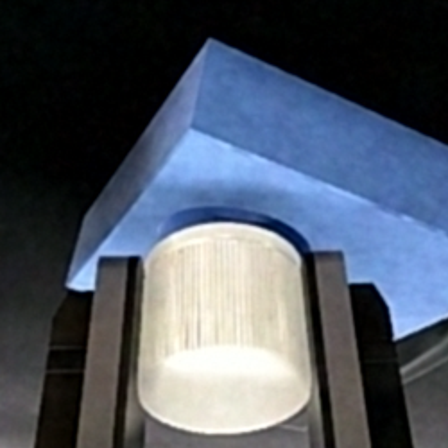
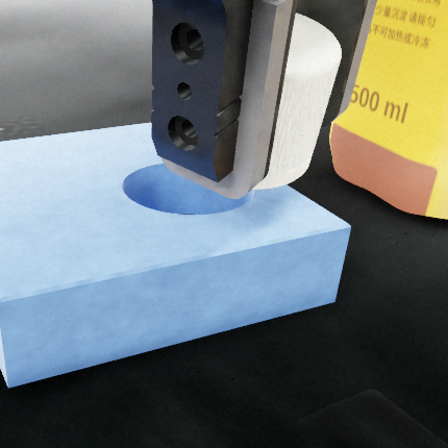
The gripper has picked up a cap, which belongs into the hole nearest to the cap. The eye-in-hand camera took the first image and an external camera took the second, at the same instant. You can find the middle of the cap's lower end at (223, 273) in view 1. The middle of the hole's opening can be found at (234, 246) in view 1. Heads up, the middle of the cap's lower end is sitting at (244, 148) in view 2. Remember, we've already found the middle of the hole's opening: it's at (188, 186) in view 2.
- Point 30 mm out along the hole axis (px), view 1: (210, 385)
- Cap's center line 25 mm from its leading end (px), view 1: (225, 395)
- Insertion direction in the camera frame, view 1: [0.12, -0.88, 0.46]
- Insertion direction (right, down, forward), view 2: [-0.01, 0.84, 0.55]
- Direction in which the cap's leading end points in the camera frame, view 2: [-0.05, 0.66, 0.75]
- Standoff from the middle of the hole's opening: 13 mm
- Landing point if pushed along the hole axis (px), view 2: (238, 203)
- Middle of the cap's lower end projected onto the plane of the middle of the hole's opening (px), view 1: (234, 211)

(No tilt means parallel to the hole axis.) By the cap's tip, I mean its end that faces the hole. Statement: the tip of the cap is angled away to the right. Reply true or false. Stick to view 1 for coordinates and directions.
false

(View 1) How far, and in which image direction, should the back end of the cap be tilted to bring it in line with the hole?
9° to the left

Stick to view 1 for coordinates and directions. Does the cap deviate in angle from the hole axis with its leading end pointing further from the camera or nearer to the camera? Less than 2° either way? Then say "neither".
Further

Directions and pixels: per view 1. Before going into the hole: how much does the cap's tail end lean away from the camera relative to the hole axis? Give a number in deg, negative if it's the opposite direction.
-12

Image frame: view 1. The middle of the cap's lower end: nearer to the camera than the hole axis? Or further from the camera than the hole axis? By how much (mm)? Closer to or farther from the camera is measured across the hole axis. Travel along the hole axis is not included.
Nearer, 15 mm

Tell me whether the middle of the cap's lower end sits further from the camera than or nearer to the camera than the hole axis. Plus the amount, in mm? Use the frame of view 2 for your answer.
Nearer, 8 mm

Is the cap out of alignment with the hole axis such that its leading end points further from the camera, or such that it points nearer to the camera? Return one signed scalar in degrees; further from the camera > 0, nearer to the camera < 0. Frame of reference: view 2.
+15

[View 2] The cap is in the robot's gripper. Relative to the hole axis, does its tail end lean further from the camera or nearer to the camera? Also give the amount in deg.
Nearer, 15°
